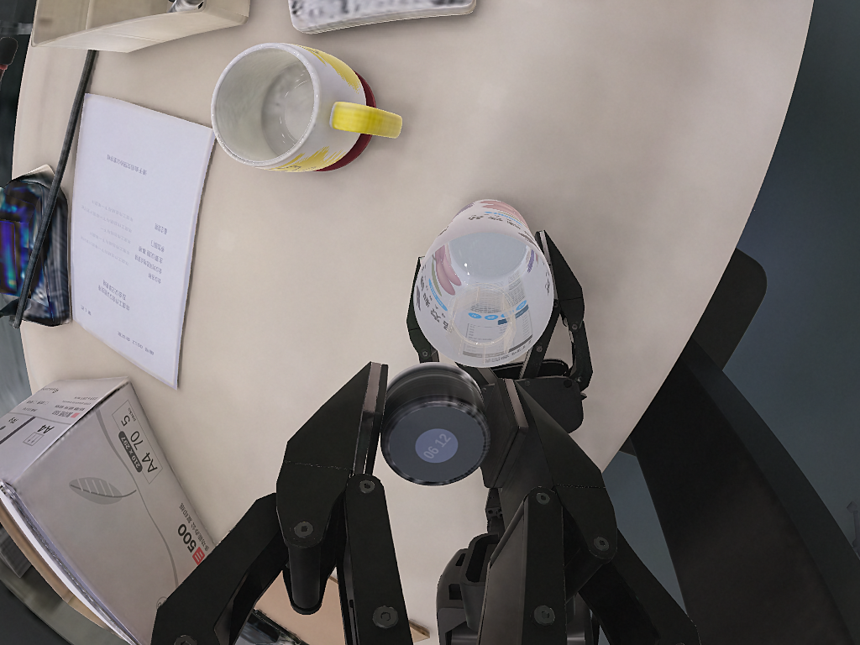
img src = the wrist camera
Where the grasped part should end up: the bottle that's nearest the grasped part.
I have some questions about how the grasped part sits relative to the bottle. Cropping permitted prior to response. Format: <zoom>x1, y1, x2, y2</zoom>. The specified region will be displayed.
<zoom>320, 260, 560, 500</zoom>
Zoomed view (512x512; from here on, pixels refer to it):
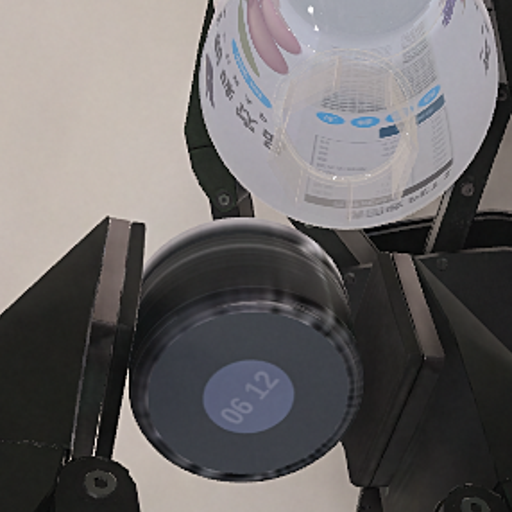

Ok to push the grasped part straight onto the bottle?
No. Swing the grasped part's rear end 12° to the left and 5° further from the camera, pivoting on its leading end. Move the grasped part 11.3 mm to the right and 11.9 mm nearer to the camera. Then guide it straight on.

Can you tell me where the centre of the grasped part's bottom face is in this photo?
(238, 316)

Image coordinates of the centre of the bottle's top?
(342, 156)

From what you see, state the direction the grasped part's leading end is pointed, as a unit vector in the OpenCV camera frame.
[-0.07, -0.33, 0.94]

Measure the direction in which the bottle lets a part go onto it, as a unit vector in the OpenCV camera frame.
[0.15, -0.38, 0.91]

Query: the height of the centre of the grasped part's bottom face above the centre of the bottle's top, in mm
36.1 mm

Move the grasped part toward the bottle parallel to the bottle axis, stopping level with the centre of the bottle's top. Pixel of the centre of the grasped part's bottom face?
(267, 204)

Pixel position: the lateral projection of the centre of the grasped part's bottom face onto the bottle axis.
(330, 262)

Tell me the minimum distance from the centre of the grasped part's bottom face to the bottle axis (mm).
16.4 mm

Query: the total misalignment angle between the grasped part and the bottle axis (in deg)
13°
